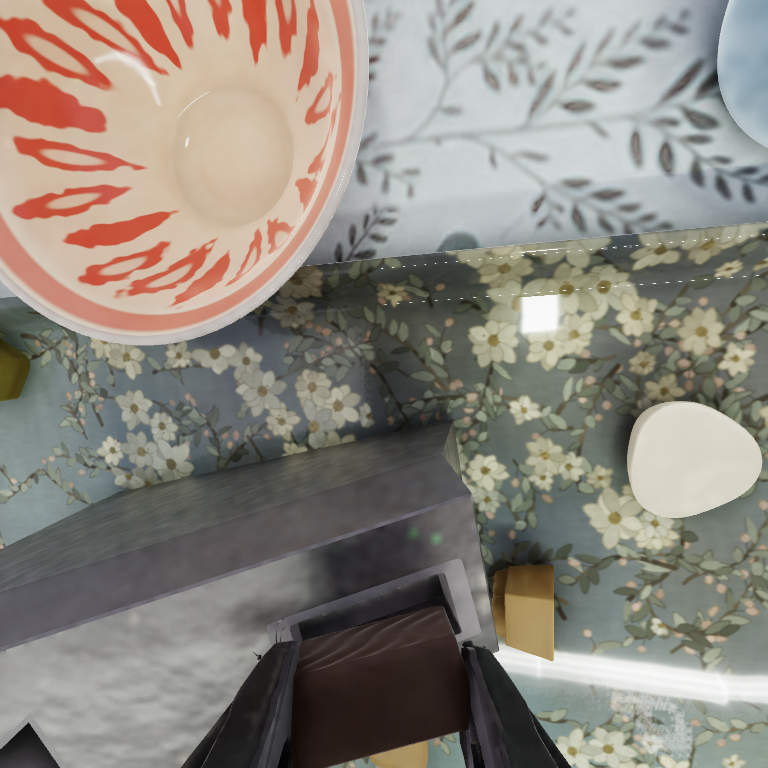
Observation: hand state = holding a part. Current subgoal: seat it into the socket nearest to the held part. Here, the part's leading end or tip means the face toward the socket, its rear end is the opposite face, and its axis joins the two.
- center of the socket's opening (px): (377, 630)
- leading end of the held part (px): (380, 655)
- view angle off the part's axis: 21 deg
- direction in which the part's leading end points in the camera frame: [0.00, 0.16, 0.99]
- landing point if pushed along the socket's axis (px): (375, 636)
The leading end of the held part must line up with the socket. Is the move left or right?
right
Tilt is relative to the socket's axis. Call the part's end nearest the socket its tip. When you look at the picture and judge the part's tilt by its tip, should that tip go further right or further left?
The tip should go further left.
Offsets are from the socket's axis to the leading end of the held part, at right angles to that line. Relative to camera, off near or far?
Far
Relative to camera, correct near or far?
Near
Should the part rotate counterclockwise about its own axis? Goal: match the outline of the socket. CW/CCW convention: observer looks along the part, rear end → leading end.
yes
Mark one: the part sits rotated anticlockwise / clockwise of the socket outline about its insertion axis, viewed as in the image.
clockwise
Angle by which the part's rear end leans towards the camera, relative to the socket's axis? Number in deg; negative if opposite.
29
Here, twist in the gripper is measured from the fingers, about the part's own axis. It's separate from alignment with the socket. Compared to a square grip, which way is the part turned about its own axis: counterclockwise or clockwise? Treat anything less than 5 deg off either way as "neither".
counterclockwise
